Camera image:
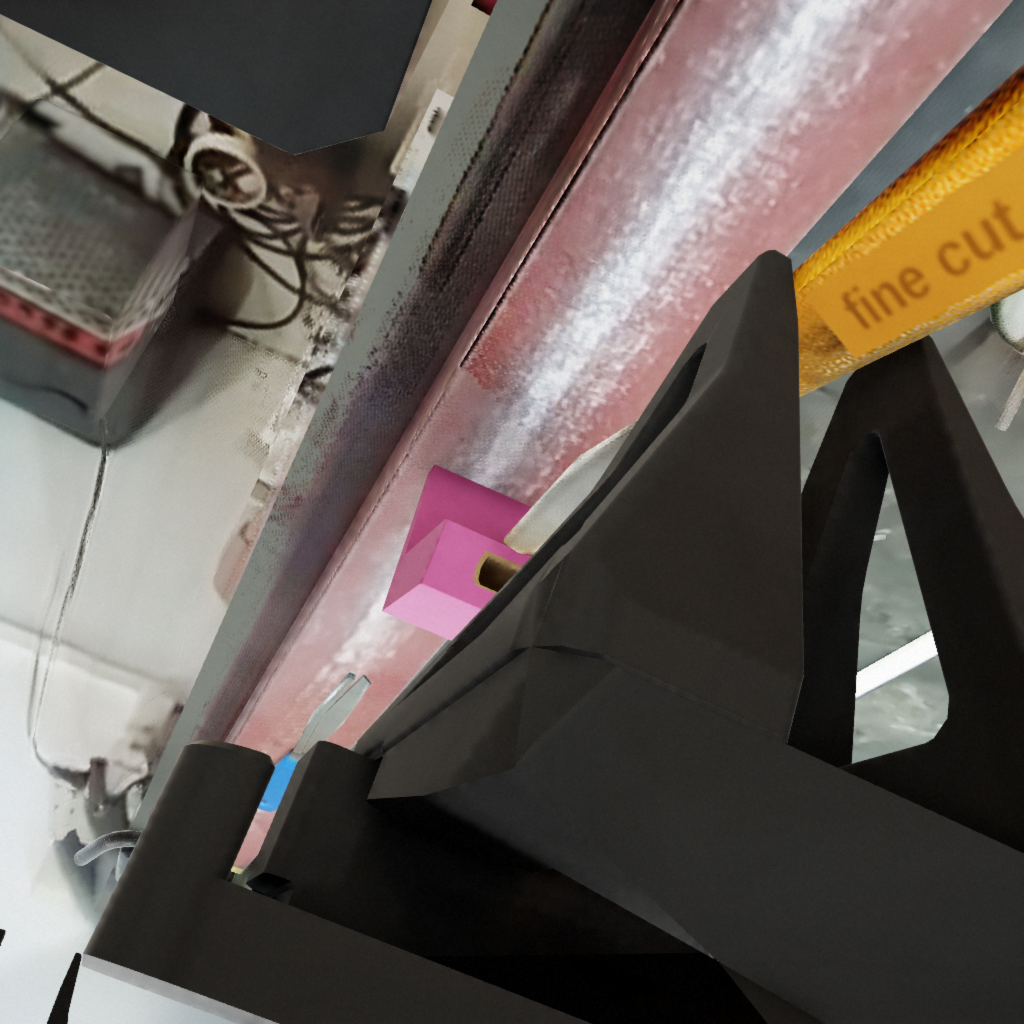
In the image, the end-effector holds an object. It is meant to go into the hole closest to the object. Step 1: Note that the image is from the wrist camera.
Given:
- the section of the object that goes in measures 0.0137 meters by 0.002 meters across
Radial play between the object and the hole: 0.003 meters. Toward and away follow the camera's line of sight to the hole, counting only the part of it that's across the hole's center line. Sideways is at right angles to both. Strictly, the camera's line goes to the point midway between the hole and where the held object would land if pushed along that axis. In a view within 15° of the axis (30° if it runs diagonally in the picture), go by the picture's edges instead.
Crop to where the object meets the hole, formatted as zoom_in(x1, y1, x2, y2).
zoom_in(430, 440, 620, 630)
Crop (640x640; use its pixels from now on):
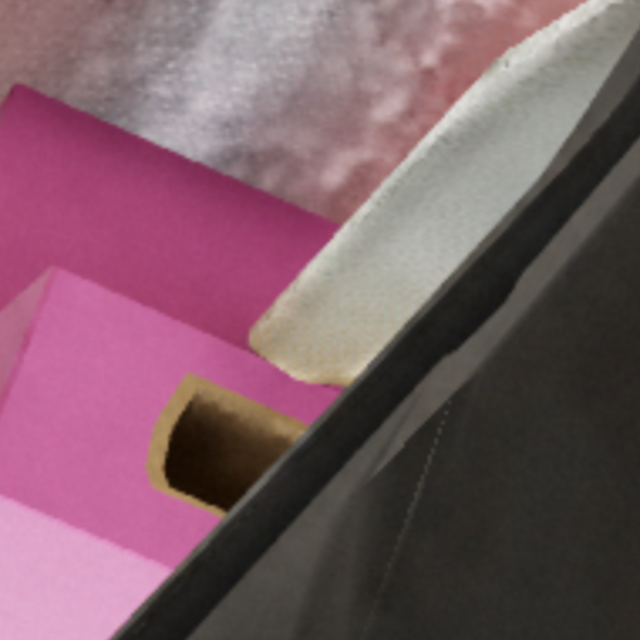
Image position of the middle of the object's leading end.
[288, 365]
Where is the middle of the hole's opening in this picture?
[292, 483]
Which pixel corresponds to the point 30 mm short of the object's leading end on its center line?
[426, 269]
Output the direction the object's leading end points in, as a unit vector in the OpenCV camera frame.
[-0.30, 0.24, 0.92]
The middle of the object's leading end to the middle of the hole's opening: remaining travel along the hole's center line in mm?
2 mm
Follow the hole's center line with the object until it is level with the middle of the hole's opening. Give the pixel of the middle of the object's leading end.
[281, 369]
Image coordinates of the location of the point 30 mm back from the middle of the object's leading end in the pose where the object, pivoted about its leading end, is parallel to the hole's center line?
[428, 278]
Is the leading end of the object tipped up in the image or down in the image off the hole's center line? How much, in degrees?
Down, 1°
